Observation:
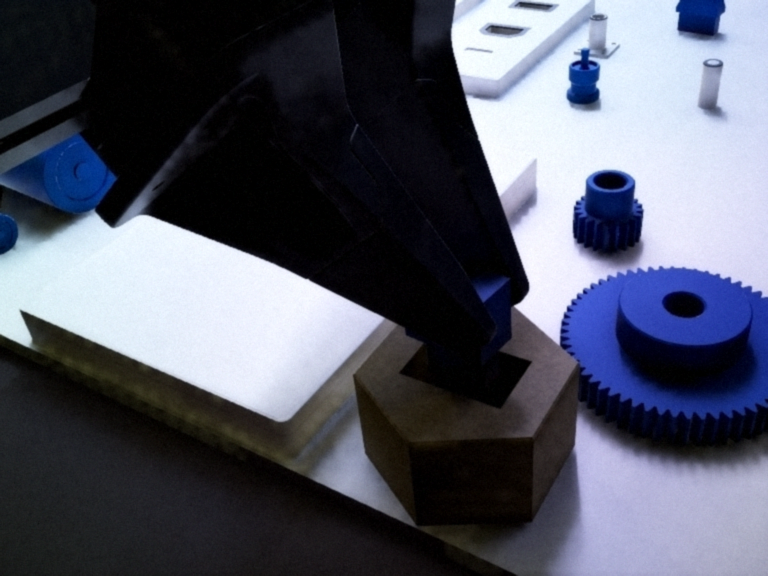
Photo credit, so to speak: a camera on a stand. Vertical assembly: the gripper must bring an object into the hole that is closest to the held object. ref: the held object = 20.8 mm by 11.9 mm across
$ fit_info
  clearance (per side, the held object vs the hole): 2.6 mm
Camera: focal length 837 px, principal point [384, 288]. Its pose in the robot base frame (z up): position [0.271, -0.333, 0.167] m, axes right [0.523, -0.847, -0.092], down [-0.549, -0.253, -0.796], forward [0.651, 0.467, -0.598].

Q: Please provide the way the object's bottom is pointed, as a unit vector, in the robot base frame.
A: [-0.03, -0.04, -1.00]

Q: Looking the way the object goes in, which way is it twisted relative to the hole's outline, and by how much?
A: Clockwise, 8°

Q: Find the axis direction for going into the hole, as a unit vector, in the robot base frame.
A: [0.00, 0.00, -1.00]

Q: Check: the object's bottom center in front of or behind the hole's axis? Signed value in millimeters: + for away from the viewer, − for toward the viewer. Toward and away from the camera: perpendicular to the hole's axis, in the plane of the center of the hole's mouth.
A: -1.9

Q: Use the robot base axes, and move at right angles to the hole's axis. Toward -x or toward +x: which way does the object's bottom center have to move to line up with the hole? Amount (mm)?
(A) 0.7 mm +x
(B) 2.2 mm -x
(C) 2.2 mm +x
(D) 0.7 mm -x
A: C
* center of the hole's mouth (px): [465, 367]
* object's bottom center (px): [460, 370]
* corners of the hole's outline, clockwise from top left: [434, 330], [532, 361], [500, 409], [398, 373]
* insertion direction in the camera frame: [0.09, 0.80, 0.60]
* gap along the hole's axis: 0.7 mm
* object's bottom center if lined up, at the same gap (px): [465, 365]
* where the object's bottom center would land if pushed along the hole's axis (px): [460, 373]
